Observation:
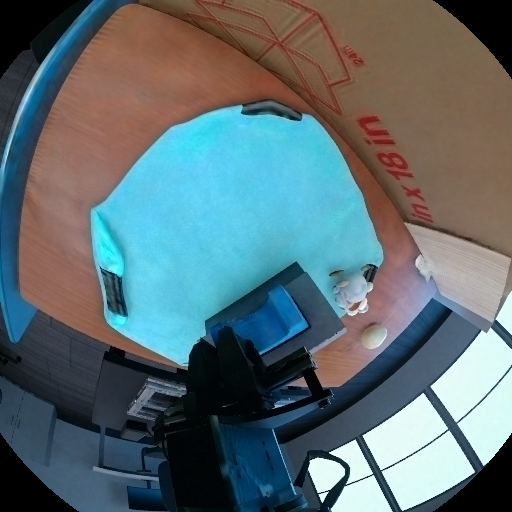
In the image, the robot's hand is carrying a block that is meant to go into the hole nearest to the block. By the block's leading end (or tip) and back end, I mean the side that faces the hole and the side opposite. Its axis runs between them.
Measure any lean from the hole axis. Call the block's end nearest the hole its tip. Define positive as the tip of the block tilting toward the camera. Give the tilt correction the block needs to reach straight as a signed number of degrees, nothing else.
7
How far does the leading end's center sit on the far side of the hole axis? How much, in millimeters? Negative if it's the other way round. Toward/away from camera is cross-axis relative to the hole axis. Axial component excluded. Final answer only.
0
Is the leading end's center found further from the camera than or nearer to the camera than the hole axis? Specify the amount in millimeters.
0 mm
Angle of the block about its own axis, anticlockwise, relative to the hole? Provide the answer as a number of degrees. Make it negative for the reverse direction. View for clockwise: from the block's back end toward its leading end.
0
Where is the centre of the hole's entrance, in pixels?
[268, 331]
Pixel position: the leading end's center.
[266, 330]
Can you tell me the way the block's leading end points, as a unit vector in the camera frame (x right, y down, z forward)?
[0.34, 0.42, 0.84]
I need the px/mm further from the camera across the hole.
1.2
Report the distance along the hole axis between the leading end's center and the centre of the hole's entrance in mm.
4 mm
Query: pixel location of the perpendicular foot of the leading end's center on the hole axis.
[266, 330]
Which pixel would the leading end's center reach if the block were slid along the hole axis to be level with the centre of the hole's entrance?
[268, 331]
